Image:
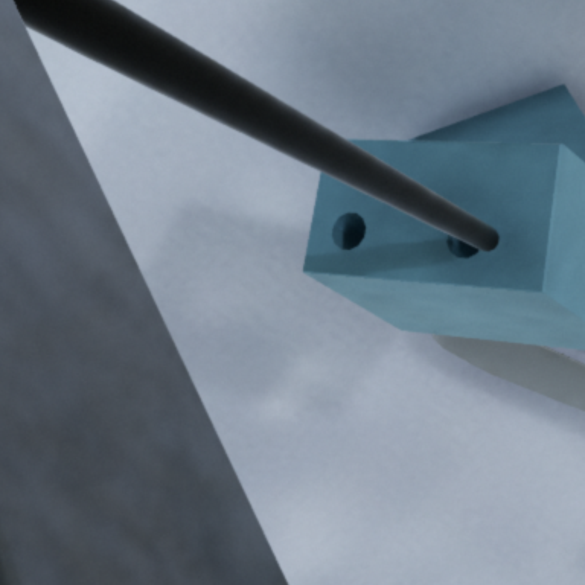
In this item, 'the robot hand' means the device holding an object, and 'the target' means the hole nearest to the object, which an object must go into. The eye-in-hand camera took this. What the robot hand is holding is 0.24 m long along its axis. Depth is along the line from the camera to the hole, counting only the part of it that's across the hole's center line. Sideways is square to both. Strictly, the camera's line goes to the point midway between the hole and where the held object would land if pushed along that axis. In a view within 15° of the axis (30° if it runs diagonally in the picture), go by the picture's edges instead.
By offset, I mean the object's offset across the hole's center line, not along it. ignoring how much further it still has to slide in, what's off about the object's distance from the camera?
it's too close
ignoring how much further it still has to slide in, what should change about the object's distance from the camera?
make it farther
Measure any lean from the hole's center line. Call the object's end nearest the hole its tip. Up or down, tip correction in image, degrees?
Down 3°
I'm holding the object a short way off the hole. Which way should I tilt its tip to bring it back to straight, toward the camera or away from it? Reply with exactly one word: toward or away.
toward
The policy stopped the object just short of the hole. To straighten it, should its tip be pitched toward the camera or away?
Its tip should be pitched toward the camera.
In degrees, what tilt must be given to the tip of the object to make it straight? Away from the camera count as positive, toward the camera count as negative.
-11°
